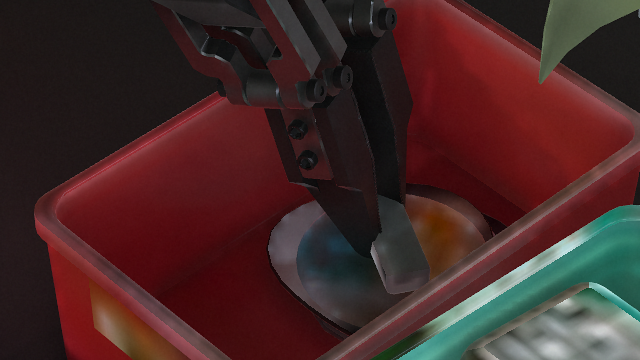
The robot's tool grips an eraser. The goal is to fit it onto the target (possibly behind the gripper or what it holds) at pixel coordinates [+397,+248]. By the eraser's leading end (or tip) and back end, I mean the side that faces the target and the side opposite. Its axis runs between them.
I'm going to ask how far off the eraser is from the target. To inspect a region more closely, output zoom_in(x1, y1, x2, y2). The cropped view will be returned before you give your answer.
zoom_in(230, 80, 510, 360)
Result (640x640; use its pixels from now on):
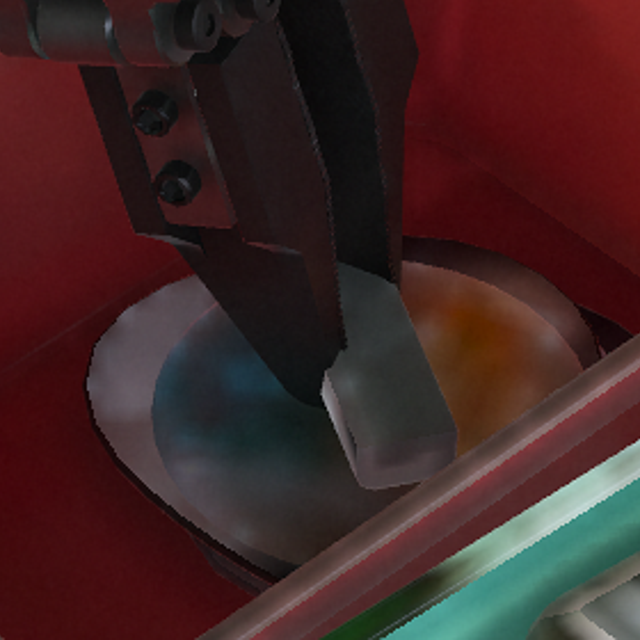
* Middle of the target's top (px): (381, 385)
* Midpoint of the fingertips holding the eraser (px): (352, 376)
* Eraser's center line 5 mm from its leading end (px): (368, 359)
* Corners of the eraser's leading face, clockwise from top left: (278, 297), (371, 281), (457, 481), (361, 499)
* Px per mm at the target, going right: 8.1
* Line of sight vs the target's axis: 46°
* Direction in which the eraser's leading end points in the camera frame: [-0.03, 0.72, 0.69]
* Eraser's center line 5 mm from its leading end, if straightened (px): (367, 358)
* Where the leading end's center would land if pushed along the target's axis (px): (365, 417)
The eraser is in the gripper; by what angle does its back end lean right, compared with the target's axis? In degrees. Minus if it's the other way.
1
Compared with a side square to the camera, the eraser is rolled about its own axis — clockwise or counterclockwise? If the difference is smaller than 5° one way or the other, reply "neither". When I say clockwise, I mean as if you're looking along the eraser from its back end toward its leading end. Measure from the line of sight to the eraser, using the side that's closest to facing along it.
Counterclockwise
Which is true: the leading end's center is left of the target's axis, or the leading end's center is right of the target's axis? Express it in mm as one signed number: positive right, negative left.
-1.9
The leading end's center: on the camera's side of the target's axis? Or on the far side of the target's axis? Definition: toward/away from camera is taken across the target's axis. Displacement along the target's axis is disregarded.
Camera's side
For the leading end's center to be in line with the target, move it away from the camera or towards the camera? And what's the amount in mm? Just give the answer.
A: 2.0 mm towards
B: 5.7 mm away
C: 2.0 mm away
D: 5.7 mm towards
B
